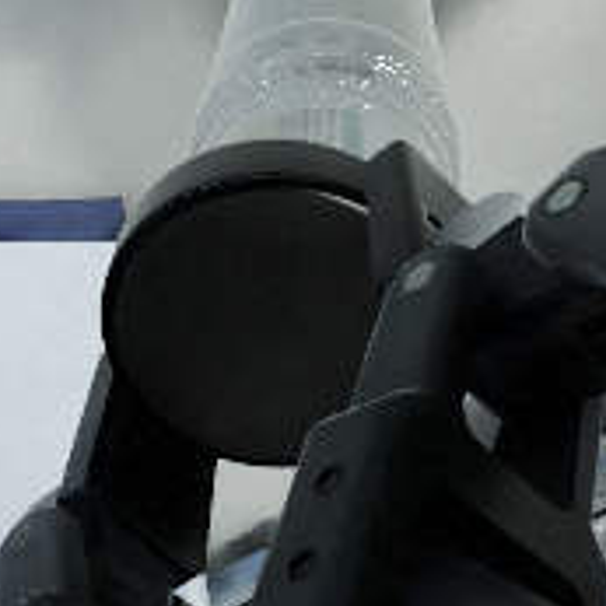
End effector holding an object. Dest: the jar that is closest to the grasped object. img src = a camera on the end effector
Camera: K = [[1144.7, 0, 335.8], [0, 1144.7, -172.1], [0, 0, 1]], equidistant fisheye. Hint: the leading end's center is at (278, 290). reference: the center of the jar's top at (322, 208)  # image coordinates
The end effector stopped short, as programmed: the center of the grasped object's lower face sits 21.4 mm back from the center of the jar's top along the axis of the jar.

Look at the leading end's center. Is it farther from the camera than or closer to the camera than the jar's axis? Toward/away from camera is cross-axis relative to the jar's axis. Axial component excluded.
farther

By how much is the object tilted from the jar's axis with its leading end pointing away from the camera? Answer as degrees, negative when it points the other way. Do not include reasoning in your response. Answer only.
6

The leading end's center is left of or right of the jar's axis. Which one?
left

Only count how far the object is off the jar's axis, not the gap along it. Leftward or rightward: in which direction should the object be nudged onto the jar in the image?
Rightward

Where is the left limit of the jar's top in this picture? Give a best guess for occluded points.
(191, 197)

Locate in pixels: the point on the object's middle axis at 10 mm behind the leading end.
(276, 324)

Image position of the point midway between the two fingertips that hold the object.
(289, 286)

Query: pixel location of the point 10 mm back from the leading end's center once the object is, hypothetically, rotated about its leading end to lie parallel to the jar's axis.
(274, 329)

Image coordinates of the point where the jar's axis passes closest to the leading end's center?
(319, 281)

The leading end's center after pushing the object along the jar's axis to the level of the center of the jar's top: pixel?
(285, 216)
